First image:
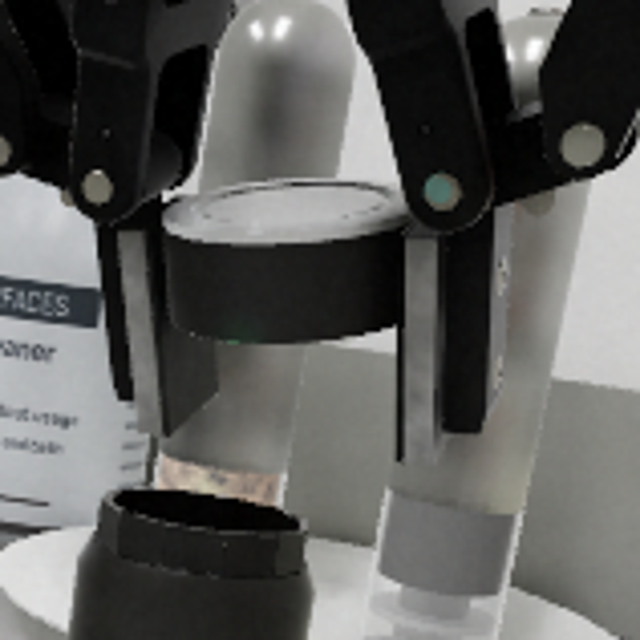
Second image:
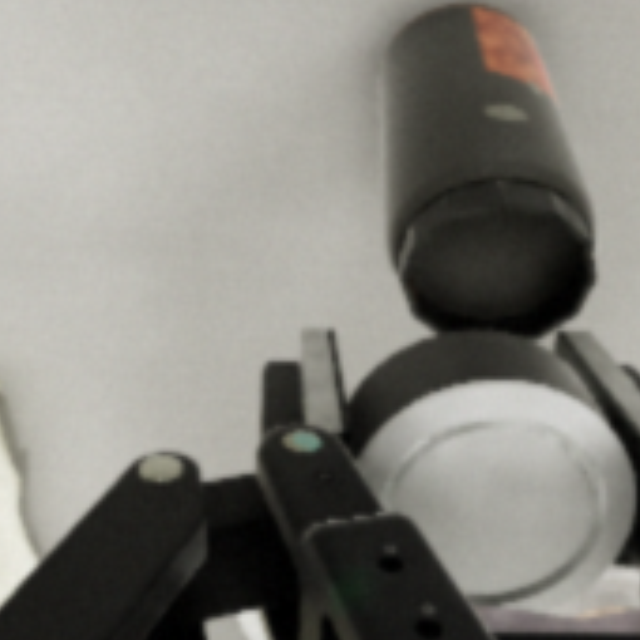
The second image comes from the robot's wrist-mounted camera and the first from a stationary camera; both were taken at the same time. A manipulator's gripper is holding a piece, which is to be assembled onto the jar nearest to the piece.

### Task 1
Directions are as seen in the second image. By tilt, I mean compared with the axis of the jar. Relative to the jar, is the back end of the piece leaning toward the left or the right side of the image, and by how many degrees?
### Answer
Toward the right side, 9 degrees
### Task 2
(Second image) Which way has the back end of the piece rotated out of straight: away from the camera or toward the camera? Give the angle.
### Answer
Toward the camera, 15°
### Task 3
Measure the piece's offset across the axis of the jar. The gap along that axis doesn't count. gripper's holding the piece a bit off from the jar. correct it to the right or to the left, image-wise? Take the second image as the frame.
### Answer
to the right
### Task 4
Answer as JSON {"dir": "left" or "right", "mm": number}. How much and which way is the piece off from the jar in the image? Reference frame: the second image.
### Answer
{"dir": "left", "mm": 9.6}
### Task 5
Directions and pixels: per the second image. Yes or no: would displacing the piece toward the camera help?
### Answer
Yes
